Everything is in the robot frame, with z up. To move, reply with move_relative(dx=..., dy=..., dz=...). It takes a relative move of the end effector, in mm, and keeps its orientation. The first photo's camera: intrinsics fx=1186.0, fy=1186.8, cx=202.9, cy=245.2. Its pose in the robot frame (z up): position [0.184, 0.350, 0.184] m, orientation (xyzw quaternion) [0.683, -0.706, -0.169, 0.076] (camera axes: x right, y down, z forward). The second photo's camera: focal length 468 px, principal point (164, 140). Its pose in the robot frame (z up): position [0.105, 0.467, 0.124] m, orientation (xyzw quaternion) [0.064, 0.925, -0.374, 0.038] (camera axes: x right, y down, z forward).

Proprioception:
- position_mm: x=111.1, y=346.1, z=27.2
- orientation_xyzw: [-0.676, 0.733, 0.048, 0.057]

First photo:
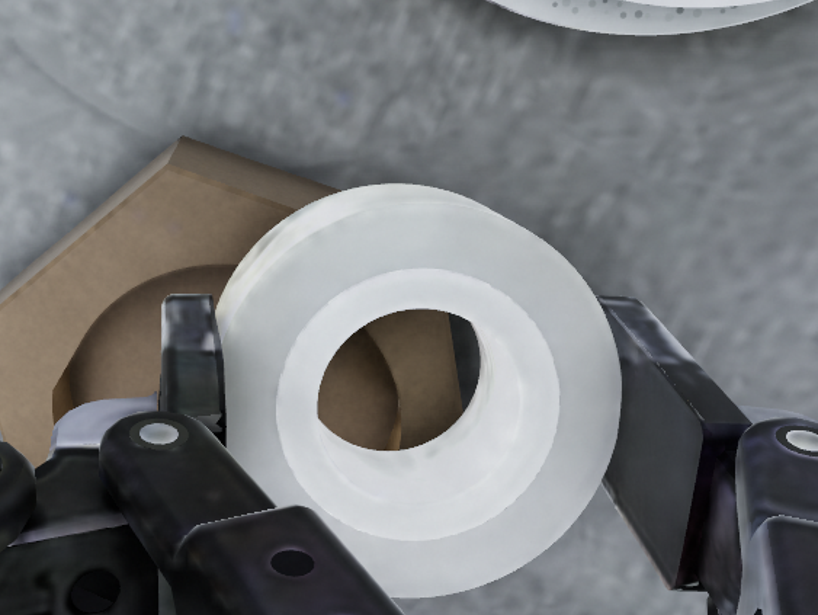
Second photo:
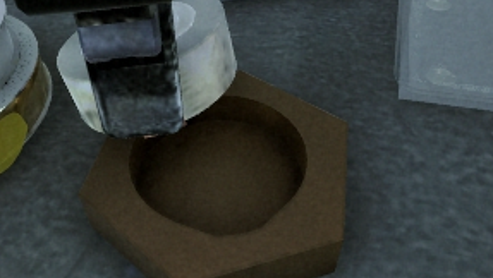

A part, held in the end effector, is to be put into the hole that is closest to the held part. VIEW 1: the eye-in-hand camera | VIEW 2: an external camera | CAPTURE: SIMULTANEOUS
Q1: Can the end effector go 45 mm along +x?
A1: move_relative(dx=45.0, dy=0.0, dz=0.0)
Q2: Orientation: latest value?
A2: [-0.676, 0.733, 0.048, 0.057]
